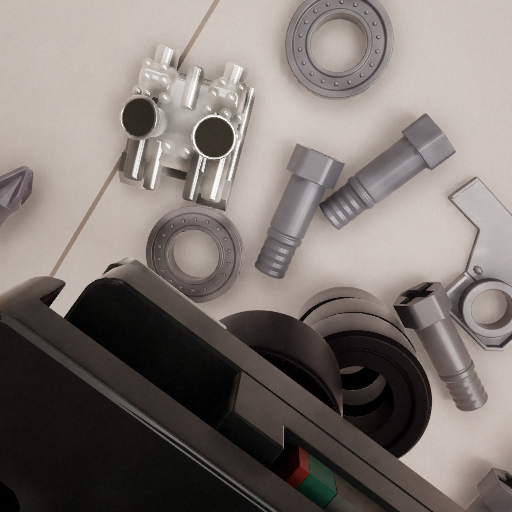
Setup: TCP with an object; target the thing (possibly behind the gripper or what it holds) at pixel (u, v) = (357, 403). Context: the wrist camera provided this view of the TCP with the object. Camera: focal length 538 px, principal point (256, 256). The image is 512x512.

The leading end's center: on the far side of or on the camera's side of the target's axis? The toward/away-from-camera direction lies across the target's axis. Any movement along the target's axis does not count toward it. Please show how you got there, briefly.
Leading end at (264, 376), target at (357, 403)
Gap along the axis ≈ 6.6 mm
Pushed straight on, it lands at (266, 369)
Its miss has a component of 28.9 px towards the camera
Scale that way ≈ 3.14 px/mm
Offset = 28.9 / 3.14 = 9.2 mm
Final answer: Camera's side
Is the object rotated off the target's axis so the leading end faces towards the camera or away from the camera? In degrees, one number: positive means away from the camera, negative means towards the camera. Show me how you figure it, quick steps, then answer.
If it were straight, the object would be seen about 22° from end-on
It's seen about 33° from end-on
Its back end leans 33 - 22 = 11° away from the camera, so its leading end points towards the camera
Final answer: -11
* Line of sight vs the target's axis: 24 degrees
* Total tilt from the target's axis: 11 degrees
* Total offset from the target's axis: 29.3 mm
